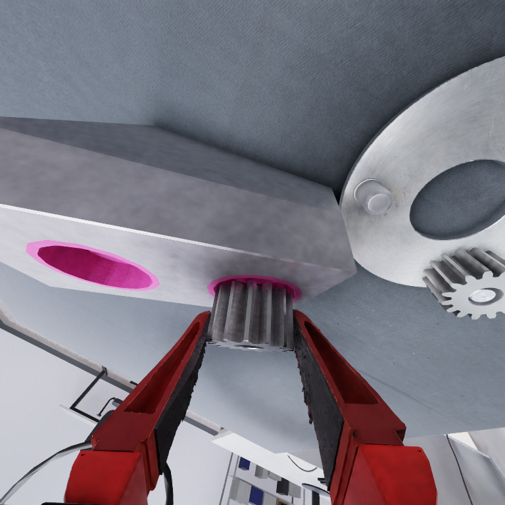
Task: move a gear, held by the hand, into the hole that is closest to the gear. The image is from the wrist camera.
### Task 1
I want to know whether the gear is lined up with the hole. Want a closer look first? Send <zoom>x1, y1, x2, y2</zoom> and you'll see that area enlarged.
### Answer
<zoom>170, 240, 320, 390</zoom>
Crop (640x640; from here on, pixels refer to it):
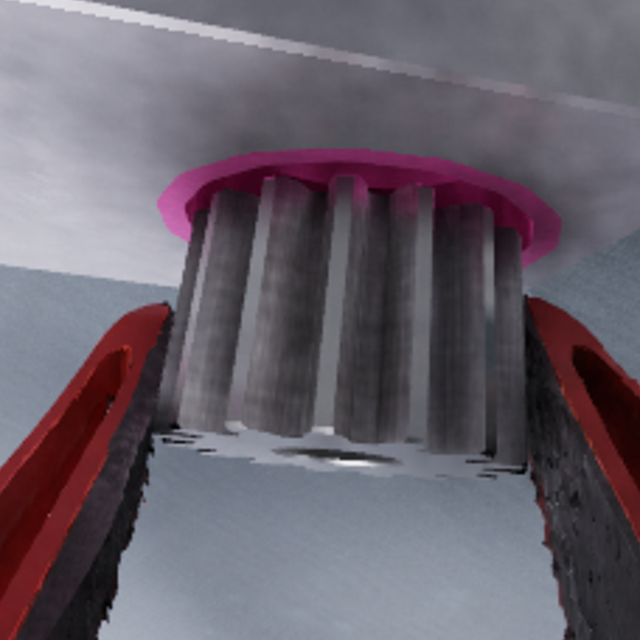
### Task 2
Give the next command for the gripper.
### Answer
It's lined up and straight, so slide it straight in.
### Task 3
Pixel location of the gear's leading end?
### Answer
[357, 239]
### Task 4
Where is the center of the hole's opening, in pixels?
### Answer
[357, 232]
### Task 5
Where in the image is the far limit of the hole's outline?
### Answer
[354, 280]
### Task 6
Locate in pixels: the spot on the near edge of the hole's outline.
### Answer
[362, 162]
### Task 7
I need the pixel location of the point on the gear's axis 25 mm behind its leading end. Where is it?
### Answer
[339, 451]
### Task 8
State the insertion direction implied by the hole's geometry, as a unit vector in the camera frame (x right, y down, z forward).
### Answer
[0.06, -0.85, 0.53]
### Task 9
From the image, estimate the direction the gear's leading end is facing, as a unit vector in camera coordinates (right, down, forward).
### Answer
[0.08, -0.84, 0.54]
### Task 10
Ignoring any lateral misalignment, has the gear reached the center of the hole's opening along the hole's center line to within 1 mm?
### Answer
yes
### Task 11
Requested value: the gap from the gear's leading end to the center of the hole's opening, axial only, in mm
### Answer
1.0 mm
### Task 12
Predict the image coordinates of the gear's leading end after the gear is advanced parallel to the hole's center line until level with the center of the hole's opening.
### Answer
[357, 231]
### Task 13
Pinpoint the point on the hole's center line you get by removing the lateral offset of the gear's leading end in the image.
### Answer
[357, 239]
